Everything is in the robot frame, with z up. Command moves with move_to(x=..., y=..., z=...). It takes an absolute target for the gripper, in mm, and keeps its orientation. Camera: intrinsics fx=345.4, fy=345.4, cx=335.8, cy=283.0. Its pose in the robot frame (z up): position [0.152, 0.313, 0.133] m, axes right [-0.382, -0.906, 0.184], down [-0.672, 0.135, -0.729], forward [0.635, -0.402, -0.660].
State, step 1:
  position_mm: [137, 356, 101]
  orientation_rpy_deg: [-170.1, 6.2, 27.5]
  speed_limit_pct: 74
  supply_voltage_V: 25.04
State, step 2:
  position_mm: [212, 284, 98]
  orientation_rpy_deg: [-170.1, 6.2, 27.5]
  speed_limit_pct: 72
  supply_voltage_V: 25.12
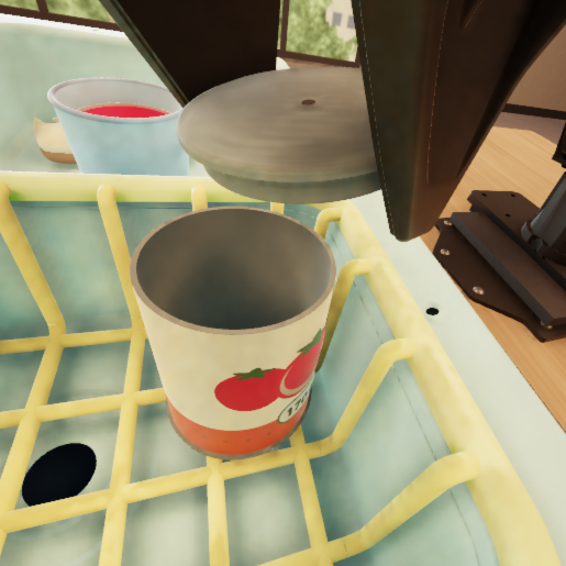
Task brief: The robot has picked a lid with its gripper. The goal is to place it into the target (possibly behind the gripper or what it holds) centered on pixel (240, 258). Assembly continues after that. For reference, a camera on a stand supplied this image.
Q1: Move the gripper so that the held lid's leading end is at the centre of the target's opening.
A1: move_to(x=212, y=298, z=71)
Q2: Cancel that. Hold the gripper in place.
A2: move_to(x=212, y=284, z=98)
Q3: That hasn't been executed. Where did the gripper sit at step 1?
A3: [137, 356, 101]
